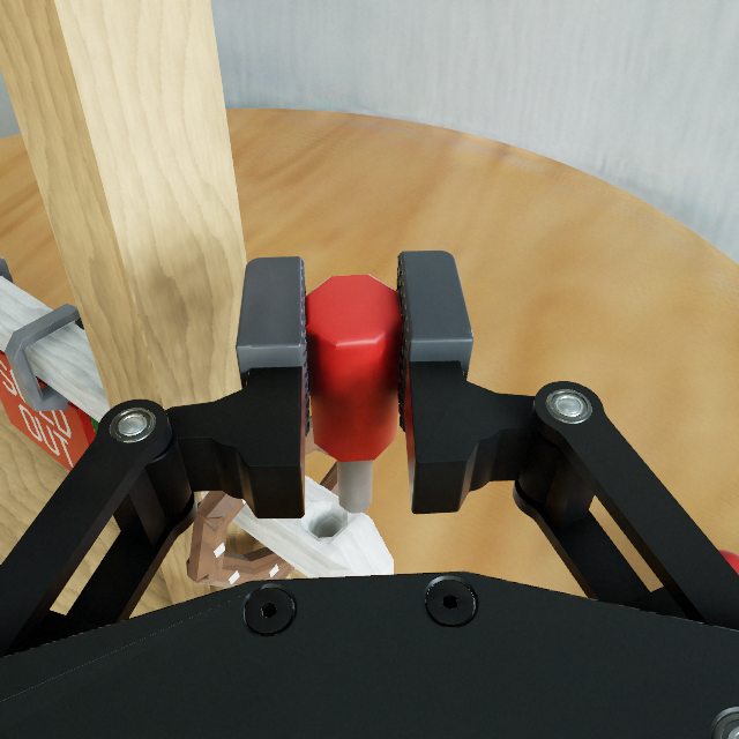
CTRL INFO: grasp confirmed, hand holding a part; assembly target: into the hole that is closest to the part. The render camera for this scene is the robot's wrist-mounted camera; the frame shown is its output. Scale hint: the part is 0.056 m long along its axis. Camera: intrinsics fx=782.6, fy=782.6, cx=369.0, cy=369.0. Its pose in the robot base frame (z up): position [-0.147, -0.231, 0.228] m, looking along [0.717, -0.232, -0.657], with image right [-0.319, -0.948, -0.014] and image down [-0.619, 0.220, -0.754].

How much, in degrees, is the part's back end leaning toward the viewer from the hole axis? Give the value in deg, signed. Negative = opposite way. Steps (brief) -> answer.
Leading end at [355, 507]
50 mm back along its center line: [353, 335]
If it were straight, that would be at [345, 288]
The difference has a component of 41.4 px toward the viewer
At about 4.26 px/mm, that's 41.4 / 4.26 = 9.7 mm
Its back end leans asin(9.7 / 50) = 11° that way, so its leading end points away from the viewer
=> 11

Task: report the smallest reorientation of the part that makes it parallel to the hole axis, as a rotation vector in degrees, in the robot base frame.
[2, 11, 0]

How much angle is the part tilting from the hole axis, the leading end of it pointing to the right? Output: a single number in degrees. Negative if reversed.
0

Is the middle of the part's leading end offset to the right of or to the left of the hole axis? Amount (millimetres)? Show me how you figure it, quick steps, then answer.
Leading end at [355, 507], hole at [324, 519]
Gap along the axis ≈ 12.9 mm
Pushed straight in, it lands at [356, 549]
Its miss has a component of 30.3 px to the right
Scale that way ≈ 4.96 px/mm
Offset = 30.3 / 4.96 = 6.1 mm
=> 6.1 mm right

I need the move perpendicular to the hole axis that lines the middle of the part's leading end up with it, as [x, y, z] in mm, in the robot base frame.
[9.2, 4.0, 0.0]

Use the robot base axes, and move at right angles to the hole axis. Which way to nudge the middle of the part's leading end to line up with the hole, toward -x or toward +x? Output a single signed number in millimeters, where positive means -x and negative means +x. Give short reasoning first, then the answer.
Move to the right ≈ -6.1 mm, along [-0.24, -0.97, 0.00]
Move away from the viewer ≈ 8.0 mm, along [0.97, -0.24, 0.00]
x: -6.1 × -0.24 + 8.0 × 0.97 = 9.2 mm
=> -9.2

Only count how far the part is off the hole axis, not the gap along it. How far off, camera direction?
8.0 mm too close to the camera.

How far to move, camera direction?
8.0 mm away from the camera.
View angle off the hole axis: 38°
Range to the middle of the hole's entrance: 16.4 cm
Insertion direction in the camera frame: [0.01, 0.75, 0.66]
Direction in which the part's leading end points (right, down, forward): [-0.01, 0.61, 0.79]
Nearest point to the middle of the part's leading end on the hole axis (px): [321, 478]
